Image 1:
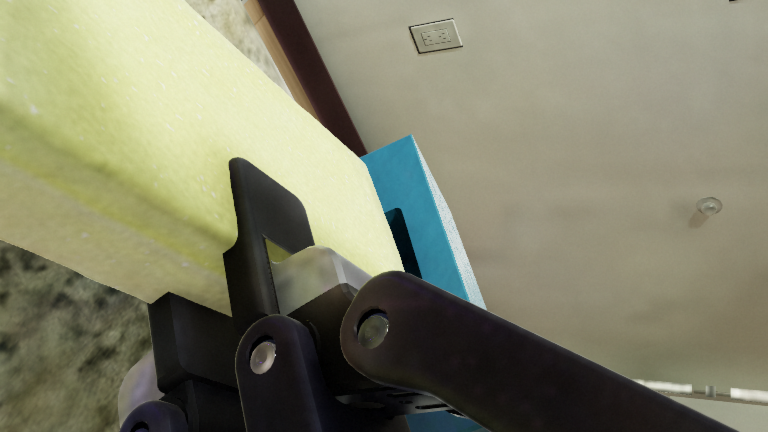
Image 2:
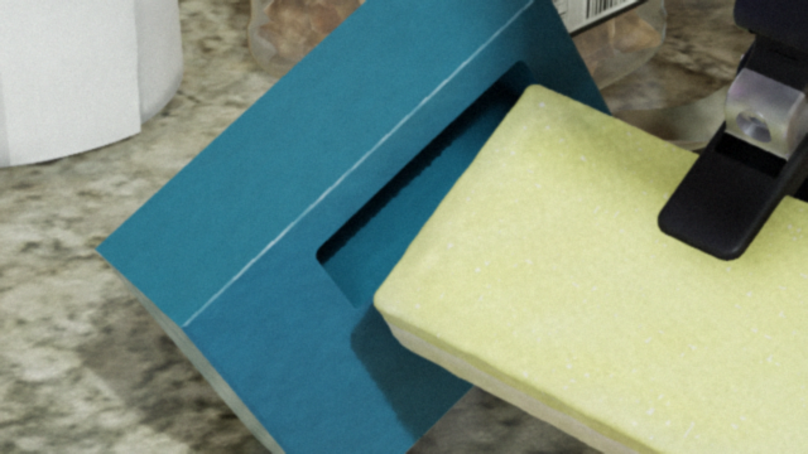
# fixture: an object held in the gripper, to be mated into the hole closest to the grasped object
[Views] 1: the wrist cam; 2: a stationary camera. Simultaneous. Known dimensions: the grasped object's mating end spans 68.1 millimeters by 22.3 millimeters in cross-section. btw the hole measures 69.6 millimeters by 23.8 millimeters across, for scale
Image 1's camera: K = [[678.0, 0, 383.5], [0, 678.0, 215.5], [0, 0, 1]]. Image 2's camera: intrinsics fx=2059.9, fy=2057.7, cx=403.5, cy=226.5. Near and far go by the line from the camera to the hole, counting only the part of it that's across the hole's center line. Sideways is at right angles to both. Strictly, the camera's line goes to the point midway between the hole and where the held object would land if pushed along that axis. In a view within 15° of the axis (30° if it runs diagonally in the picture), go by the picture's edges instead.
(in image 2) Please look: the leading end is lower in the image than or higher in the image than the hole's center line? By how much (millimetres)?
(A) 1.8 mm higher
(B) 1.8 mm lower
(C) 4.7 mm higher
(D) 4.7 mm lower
B
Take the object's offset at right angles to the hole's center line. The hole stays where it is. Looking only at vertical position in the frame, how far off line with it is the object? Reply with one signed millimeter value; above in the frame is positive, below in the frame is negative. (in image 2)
-1.8 mm
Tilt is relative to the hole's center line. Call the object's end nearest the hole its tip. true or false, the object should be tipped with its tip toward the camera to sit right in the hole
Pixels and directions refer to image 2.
false
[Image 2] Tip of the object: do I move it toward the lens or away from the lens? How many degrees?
Away from the lens, 13°
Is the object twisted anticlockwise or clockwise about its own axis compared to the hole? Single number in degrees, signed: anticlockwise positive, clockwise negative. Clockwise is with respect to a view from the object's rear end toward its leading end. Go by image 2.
0
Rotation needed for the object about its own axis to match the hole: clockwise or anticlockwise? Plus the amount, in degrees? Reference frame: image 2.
0°
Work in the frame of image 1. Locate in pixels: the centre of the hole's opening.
(386, 298)
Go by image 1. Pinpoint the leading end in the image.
(367, 270)
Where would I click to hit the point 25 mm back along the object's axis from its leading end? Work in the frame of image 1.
(315, 233)
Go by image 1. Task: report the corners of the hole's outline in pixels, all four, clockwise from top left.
(335, 234), (401, 205), (452, 383), (365, 418)
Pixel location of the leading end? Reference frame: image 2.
(461, 209)
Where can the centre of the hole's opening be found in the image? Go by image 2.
(438, 183)
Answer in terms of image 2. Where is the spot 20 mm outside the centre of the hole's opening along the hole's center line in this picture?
(488, 218)
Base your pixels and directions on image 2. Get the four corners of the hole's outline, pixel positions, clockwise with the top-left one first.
(312, 252), (522, 55), (557, 119), (355, 311)
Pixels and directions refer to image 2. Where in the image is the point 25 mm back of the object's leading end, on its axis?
(546, 249)
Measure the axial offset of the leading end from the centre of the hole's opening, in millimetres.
11.5
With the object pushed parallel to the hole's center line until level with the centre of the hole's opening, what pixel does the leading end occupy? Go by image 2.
(433, 189)
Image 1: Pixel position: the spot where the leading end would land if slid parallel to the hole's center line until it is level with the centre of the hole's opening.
(384, 294)
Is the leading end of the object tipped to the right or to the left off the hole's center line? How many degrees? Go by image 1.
13° right
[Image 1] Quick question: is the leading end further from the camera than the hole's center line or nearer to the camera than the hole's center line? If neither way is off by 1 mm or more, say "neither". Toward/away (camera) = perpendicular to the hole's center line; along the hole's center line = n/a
further
